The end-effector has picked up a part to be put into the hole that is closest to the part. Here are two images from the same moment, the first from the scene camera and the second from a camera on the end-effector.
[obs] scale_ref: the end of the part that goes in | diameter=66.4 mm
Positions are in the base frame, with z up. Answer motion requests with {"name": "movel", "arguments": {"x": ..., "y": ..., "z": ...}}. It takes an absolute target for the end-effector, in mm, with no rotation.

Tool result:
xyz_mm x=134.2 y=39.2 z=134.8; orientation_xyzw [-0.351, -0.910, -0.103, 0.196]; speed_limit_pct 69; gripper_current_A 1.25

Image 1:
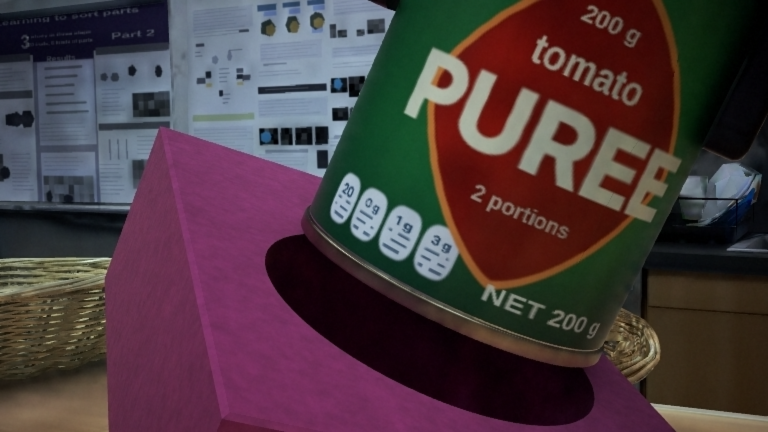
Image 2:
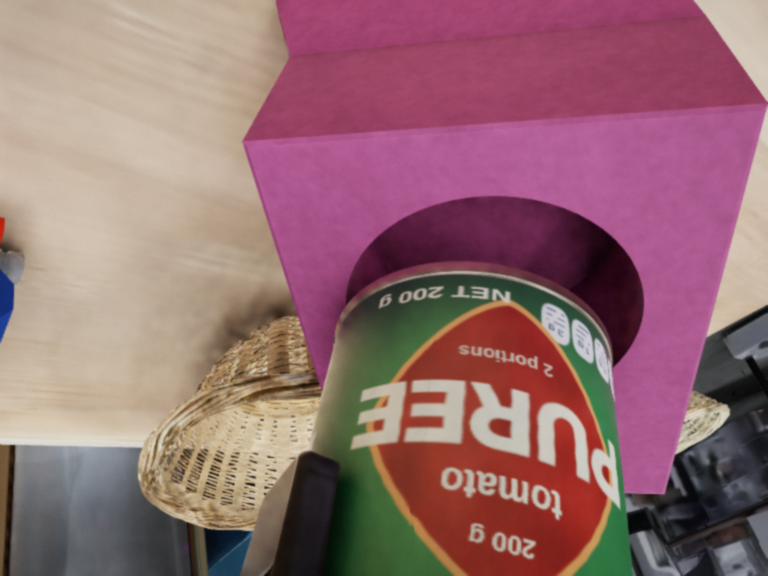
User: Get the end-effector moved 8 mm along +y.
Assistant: {"name": "movel", "arguments": {"x": 134.2, "y": 47.2, "z": 134.8}}
